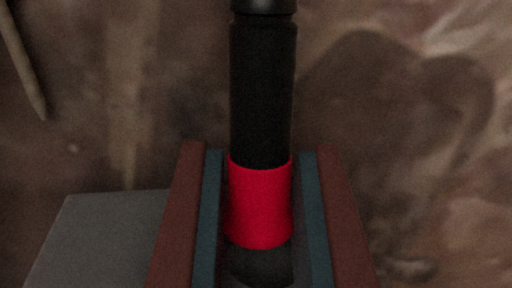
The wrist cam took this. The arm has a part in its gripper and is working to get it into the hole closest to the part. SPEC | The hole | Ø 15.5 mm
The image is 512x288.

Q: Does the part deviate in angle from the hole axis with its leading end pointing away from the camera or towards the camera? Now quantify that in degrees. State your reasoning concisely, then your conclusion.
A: Leading end at [258, 227]
30 mm back along its center line: [261, 79]
If it were straight, that would be at [260, 82]
The difference has a component of 4.0 px away from the camera
At about 2.06 px/mm, that's 4.0 / 2.06 = 1.9 mm
Its tail end leans asin(1.9 / 30) = 4° that way, so its leading end points towards the camera
=> towards, 4 deg
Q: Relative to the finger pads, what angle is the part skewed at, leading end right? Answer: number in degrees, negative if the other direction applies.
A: 1
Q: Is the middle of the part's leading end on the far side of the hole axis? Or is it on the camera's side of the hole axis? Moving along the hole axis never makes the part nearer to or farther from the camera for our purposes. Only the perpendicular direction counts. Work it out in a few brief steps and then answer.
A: Leading end at [258, 227], hole at [266, 258]
Gap along the axis ≈ 4.1 mm
Pushed straight in, it lands at [257, 243]
Its miss has a component of 14.8 px away from the camera
Scale that way ≈ 3.58 px/mm
Offset = 14.8 / 3.58 = 4.1 mm
=> far side
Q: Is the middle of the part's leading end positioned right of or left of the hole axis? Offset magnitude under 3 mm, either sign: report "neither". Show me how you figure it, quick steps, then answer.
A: Leading end at [258, 227], hole at [266, 258]
Gap along the axis ≈ 4.1 mm
Pushed straight in, it lands at [257, 243]
Its miss has a component of 9.3 px left
Scale that way ≈ 5.07 px/mm
Offset = 9.3 / 5.07 = 1.8 mm
=> neither
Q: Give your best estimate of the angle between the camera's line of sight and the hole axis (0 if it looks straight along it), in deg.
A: 46 deg
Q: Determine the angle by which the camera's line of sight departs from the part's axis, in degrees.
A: 54 deg
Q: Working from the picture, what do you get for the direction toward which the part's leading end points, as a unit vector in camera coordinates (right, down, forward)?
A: [-0.02, 0.91, 0.42]
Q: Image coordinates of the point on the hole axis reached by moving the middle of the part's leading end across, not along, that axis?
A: [267, 242]
